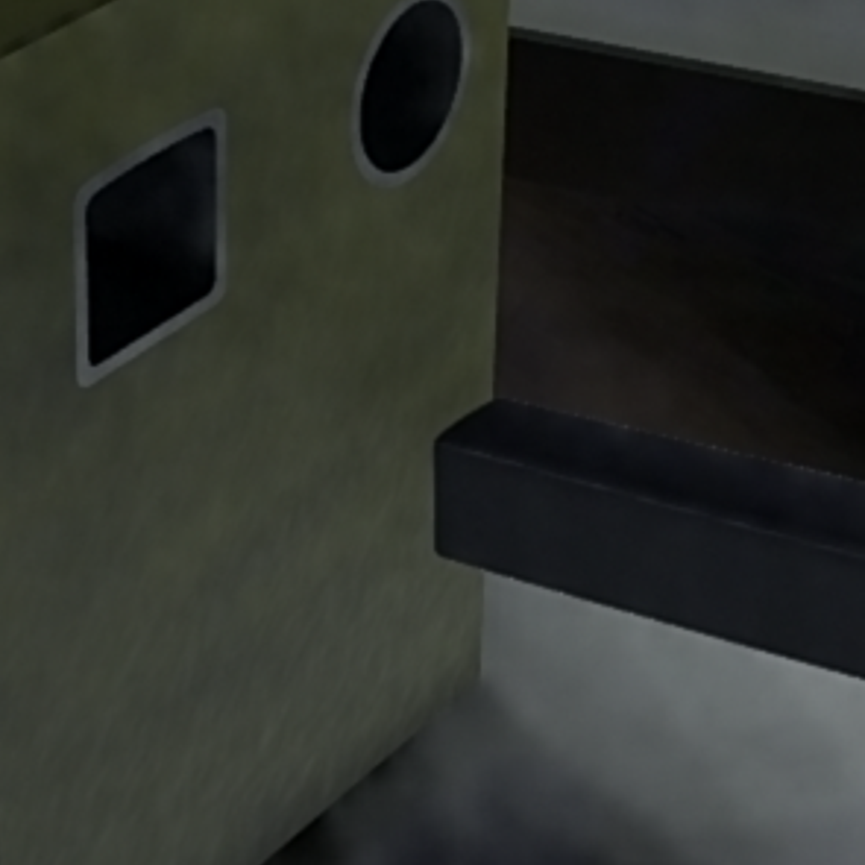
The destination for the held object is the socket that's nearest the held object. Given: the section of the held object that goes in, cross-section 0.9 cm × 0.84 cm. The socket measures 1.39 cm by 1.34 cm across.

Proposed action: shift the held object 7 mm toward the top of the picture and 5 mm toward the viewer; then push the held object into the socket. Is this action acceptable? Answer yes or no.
No. Tilt the held object's tail end 7° toward the bottom of the picture, pivoting on its leading end. Roll it 7° anticlockwise, as seen from its tail end. Then make that move, and slide it straight in.
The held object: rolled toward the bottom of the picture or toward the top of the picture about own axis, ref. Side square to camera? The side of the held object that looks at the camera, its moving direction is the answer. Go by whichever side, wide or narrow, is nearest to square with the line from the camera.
Down
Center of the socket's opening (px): x=152, y=243
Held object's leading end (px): x=462, y=473
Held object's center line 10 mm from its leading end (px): x=608, y=510
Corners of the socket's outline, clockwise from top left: x=84, y=193, x=216, y=117, x=216, y=290, x=88, y=372
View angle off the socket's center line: 57°
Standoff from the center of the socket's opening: 24 mm
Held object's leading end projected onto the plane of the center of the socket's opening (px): x=159, y=349
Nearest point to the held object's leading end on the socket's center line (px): x=462, y=361
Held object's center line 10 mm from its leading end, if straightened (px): x=602, y=530
